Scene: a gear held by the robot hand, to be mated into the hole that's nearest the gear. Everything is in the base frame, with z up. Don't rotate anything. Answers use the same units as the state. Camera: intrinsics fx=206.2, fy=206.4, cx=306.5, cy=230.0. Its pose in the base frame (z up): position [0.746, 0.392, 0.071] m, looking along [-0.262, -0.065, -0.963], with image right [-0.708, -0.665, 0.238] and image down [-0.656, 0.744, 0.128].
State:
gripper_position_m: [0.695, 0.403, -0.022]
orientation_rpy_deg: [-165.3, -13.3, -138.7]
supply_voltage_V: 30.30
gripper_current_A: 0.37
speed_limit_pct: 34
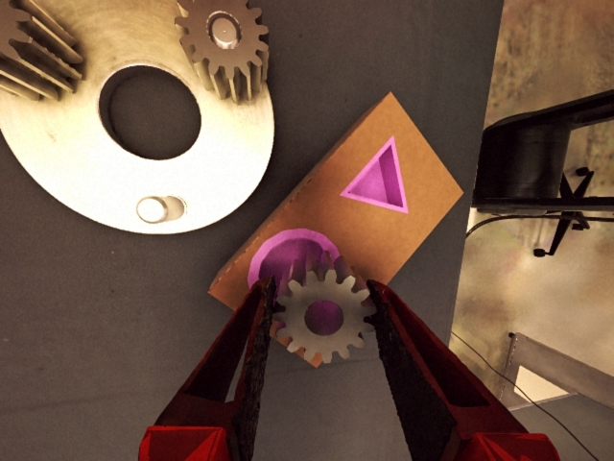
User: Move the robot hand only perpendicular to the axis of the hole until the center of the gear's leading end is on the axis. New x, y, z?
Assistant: [0.702, 0.408, -0.022]
